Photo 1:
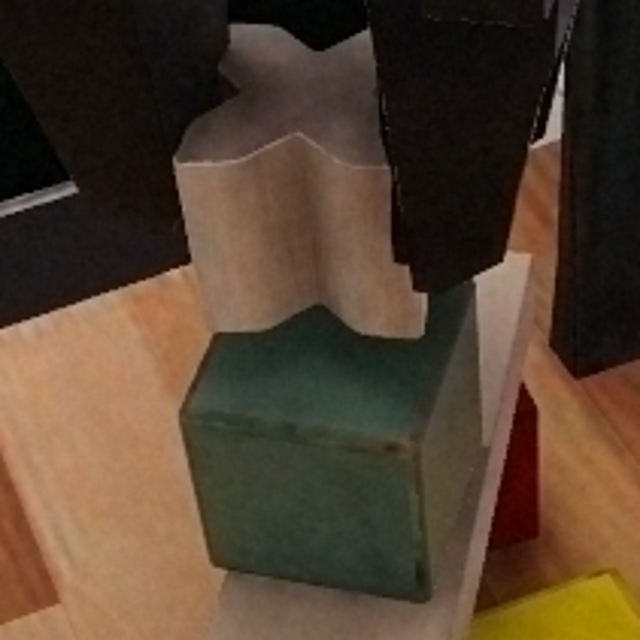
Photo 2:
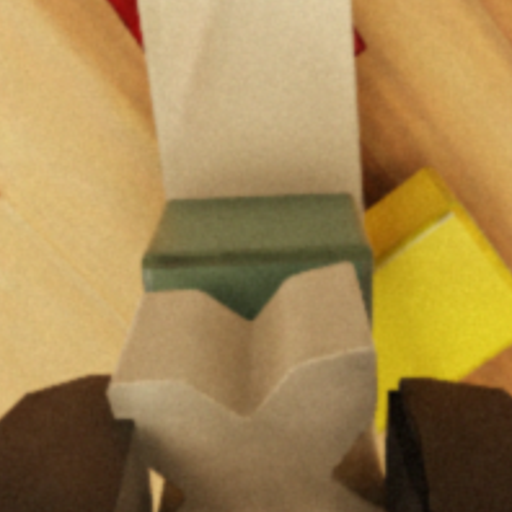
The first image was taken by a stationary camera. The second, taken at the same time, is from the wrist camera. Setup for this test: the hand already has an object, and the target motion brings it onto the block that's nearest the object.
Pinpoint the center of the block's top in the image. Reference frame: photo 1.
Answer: (328, 341)
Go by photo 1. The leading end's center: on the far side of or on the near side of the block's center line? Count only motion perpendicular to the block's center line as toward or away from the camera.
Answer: Far side
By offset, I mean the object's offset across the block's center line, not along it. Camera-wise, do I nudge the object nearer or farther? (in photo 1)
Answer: nearer
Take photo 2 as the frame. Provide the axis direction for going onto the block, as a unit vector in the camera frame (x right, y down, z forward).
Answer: [0.00, -0.42, 0.91]
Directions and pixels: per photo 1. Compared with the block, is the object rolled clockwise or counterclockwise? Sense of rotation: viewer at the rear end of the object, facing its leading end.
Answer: Counterclockwise
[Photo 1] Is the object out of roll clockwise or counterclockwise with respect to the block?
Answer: Counterclockwise
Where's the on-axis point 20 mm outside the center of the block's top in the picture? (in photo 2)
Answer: (261, 439)
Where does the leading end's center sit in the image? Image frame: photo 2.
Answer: (261, 374)
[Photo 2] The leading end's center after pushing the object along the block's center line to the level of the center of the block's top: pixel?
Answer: (261, 342)
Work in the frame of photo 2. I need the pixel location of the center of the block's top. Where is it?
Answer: (261, 363)
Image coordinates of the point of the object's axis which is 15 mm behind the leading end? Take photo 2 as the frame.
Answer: (260, 436)
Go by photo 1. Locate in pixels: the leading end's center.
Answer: (329, 262)
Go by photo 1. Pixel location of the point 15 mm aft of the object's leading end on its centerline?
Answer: (317, 160)
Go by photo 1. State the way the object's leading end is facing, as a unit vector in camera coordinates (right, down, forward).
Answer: [0.13, 0.67, 0.73]
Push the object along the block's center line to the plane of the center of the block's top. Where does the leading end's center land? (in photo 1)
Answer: (336, 323)
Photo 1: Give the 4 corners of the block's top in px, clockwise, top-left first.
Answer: (249, 243), (478, 270), (417, 452), (171, 414)
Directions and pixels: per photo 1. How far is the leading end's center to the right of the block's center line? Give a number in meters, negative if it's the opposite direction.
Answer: 0.0012
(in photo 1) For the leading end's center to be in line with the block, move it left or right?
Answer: Left
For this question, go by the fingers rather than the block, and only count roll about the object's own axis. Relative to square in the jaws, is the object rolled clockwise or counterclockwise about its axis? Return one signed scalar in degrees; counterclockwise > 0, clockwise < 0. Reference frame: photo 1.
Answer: 7
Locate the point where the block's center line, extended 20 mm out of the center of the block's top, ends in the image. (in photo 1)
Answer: (312, 212)
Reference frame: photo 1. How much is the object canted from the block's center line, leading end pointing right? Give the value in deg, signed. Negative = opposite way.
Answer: 0
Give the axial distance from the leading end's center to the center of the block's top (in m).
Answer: 0.0098
